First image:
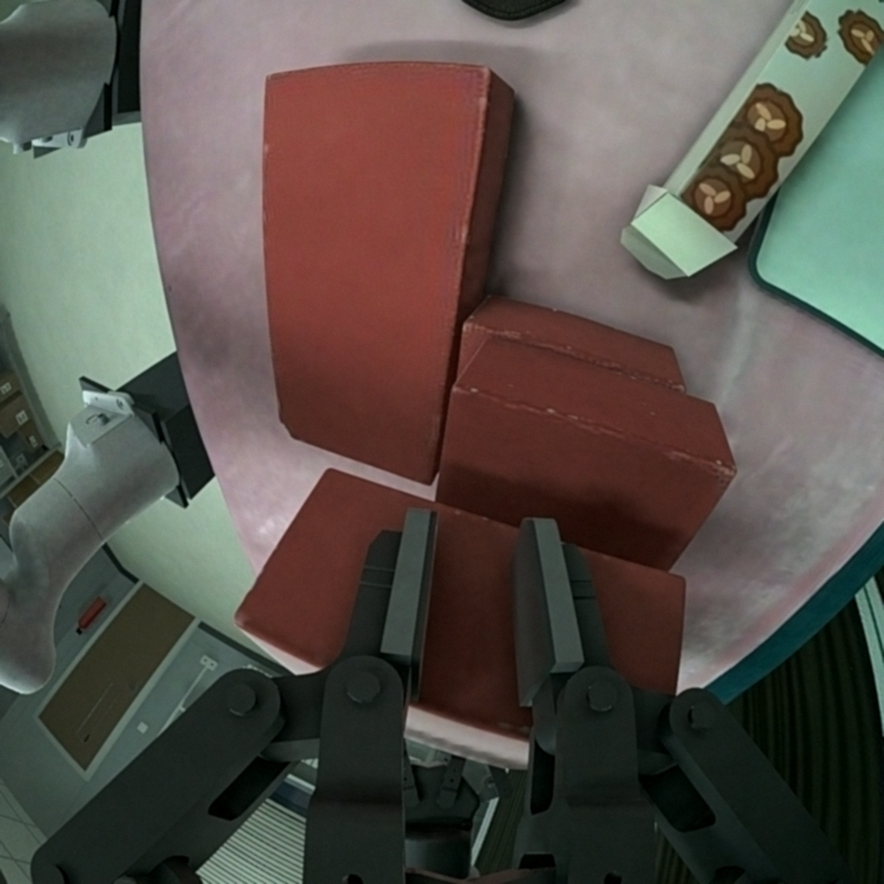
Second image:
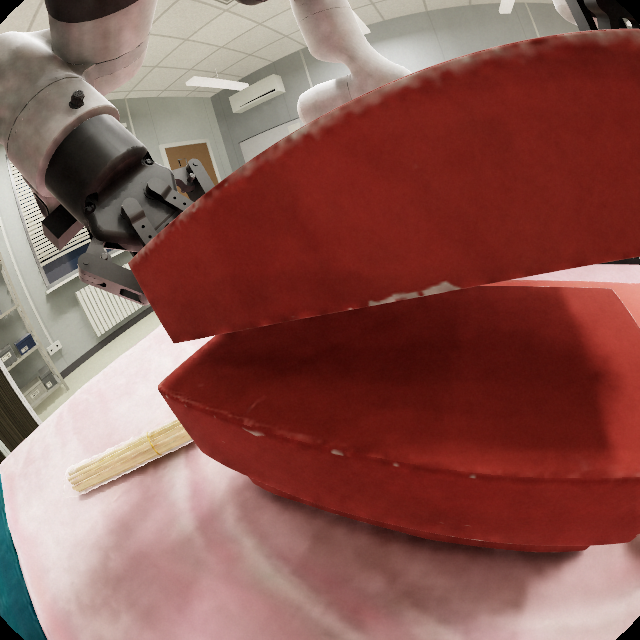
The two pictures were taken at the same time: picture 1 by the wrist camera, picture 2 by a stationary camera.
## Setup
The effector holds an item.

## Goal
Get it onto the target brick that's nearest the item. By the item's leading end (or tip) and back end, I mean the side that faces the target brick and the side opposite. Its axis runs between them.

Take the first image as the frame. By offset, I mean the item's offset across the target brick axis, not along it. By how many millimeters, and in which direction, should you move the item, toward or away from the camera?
1.2 mm away from the camera
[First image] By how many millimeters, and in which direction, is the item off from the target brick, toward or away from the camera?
1.2 mm toward the camera
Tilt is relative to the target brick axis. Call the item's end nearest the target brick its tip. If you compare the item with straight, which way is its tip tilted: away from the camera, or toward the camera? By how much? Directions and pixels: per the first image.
Toward the camera, 10 degrees
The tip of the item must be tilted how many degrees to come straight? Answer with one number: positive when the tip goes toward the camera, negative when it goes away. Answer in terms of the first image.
-10°
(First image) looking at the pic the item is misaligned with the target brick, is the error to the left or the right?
to the left
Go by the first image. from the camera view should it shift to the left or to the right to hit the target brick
to the right
